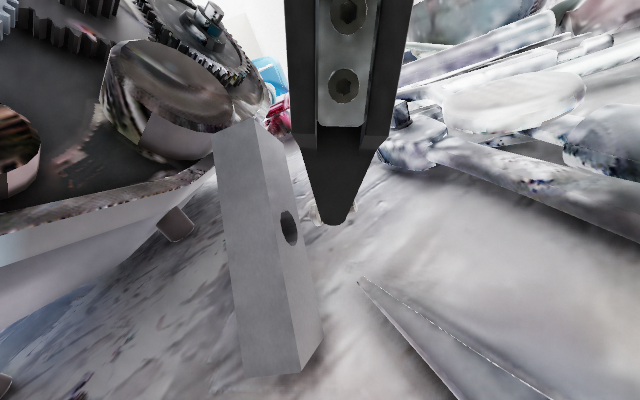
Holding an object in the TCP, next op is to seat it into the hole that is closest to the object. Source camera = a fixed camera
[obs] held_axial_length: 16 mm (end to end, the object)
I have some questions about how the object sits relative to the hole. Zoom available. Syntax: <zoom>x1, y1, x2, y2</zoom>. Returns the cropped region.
<zoom>270, 170, 400, 300</zoom>
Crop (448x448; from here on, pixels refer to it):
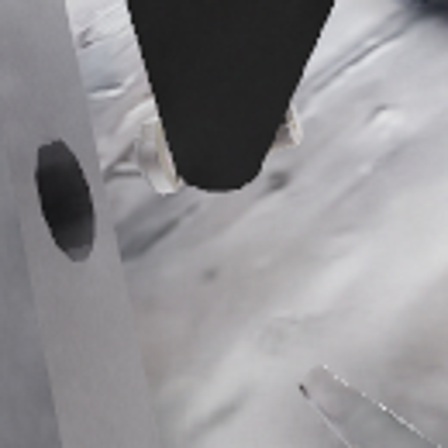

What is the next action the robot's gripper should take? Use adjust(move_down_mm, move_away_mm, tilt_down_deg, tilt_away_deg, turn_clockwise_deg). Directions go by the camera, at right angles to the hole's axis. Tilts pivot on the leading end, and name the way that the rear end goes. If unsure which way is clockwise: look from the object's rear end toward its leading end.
adjust(1.6, -0.8, 0, 1, 0)

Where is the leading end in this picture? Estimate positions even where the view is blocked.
[142, 160]

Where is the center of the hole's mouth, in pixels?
[67, 198]

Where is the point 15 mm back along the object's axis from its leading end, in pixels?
[287, 121]

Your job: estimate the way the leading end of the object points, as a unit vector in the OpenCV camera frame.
[-0.93, 0.27, 0.26]

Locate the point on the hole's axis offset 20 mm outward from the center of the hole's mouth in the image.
[256, 146]

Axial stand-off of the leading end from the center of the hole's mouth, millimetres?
8.5 mm

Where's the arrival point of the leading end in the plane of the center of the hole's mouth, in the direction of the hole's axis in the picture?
[66, 182]

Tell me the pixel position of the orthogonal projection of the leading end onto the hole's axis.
[144, 177]
